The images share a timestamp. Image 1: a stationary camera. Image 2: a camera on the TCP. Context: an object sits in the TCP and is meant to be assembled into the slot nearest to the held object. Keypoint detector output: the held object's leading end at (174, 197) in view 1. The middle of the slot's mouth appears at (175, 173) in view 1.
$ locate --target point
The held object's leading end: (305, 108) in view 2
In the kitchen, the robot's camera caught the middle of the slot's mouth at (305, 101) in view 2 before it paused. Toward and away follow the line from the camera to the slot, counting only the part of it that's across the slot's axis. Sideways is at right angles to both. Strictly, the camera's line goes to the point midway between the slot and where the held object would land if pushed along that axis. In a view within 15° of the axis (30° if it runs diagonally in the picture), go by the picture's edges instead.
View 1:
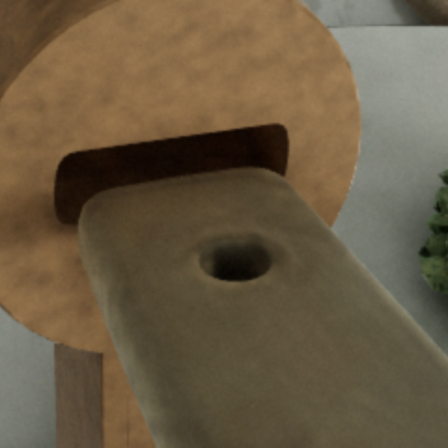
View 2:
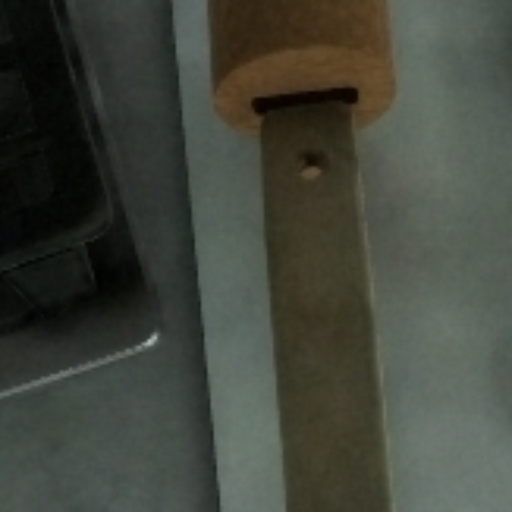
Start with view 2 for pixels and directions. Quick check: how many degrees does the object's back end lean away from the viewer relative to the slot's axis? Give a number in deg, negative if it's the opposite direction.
-9

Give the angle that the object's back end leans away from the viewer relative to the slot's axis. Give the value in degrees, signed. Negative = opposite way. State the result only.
-9

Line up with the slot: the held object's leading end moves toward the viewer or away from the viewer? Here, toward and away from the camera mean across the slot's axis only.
Toward

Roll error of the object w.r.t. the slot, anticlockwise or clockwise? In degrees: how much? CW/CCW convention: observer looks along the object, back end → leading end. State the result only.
0°
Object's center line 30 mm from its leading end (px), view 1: (273, 349)
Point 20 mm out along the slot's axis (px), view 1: (231, 290)
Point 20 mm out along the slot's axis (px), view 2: (310, 170)
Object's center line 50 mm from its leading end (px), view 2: (319, 274)
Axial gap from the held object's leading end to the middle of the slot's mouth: 1 mm
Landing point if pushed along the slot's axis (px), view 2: (305, 106)
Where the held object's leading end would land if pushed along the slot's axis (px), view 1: (172, 193)

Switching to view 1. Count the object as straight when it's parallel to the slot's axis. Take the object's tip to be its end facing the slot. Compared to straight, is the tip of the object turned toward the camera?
No

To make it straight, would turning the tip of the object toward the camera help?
Yes
